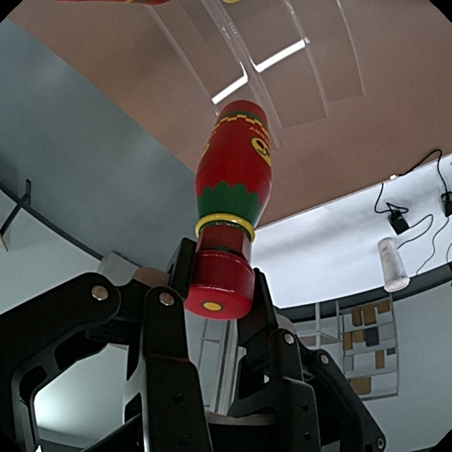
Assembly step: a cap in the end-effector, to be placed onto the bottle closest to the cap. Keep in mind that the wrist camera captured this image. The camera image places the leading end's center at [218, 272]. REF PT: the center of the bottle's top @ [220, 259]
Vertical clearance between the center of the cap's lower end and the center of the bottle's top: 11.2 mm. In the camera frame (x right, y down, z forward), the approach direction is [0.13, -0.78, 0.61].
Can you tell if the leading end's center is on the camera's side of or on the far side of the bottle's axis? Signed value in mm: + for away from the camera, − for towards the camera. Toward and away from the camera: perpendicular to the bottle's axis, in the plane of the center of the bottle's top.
-6.9

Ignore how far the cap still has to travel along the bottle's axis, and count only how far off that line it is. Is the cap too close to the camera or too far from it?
Too close

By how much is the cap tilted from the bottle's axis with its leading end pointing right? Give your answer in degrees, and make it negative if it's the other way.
1

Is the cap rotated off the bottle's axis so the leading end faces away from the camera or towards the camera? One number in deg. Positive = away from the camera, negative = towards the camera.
9
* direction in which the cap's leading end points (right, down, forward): [0.13, -0.67, 0.73]
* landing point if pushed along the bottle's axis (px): [221, 253]
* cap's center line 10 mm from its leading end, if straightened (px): [215, 291]
